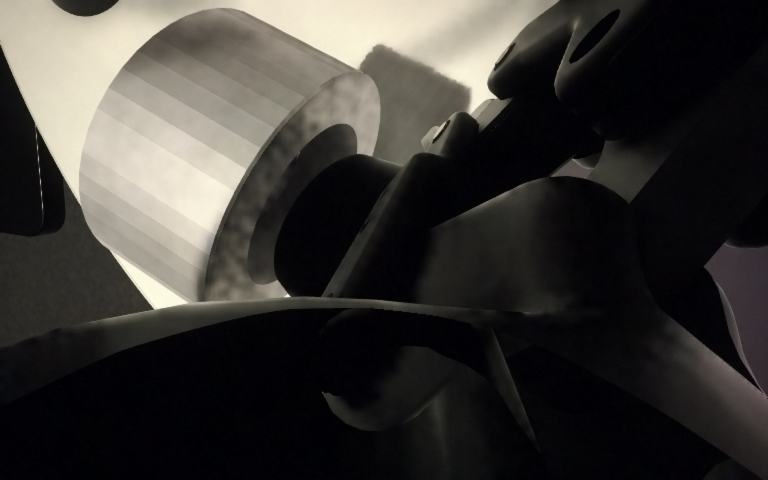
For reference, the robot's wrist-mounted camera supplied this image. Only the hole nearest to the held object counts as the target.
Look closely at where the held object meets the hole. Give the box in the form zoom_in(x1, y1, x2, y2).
zoom_in(120, 0, 460, 340)
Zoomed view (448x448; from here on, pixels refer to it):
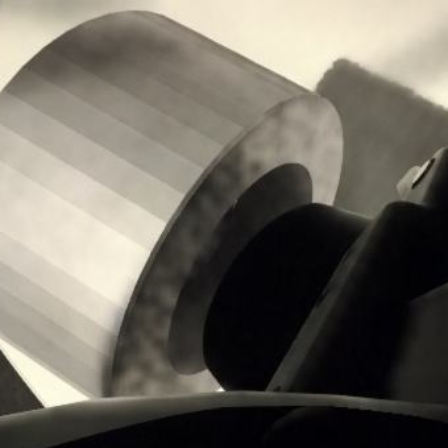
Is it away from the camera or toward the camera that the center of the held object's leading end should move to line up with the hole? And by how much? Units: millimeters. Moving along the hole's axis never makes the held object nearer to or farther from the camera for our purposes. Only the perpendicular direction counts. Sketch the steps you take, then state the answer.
Leading end at [275, 293], hole at [247, 272]
Gap along the axis ≈ 9.8 mm
Pushed straight in, it lands at [241, 272]
Its miss has a component of 5.2 px toward the camera
Scale that way ≈ 1.5 px/mm
Offset = 5.2 / 1.5 = 3.5 mm
=> away, 3.5 mm
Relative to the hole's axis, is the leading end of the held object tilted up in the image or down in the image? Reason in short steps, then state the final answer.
Leading end at [275, 293]
10 mm back along its center line: [308, 315]
If it were straight, that would be at [311, 314]
The difference has a component of 2.1 px down in the image
At about 4.37 px/mm, that's 2.1 / 4.37 = 0.5 mm
Its rear end leans asin(0.5 / 10) = 3° that way, so its leading end points up in the image
=> up
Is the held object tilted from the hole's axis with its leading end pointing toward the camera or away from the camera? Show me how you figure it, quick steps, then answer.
If it were straight, the held object would be seen about 73° from end-on
It's seen about 62° from end-on
Its rear end leans 73 - 62 = 11° toward the camera, so its leading end points away from the camera
=> away
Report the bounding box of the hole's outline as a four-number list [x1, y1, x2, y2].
[168, 163, 312, 374]
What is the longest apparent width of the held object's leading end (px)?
205 px
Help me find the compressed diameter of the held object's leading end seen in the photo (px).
97 px
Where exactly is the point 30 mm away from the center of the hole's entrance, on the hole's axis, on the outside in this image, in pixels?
[353, 335]
